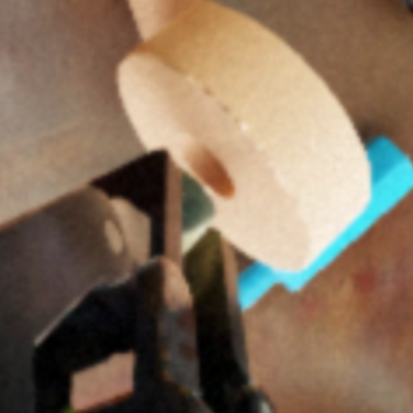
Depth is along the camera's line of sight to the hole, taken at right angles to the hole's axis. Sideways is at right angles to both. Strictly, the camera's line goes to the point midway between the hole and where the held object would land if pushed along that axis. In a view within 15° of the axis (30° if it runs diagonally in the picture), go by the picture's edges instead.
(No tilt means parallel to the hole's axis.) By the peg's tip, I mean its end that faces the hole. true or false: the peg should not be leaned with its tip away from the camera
true
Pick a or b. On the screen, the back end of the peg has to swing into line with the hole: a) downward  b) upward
b
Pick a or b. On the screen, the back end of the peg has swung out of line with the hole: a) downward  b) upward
a
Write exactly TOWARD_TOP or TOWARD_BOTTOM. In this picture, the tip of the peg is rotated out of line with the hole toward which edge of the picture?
TOWARD_TOP
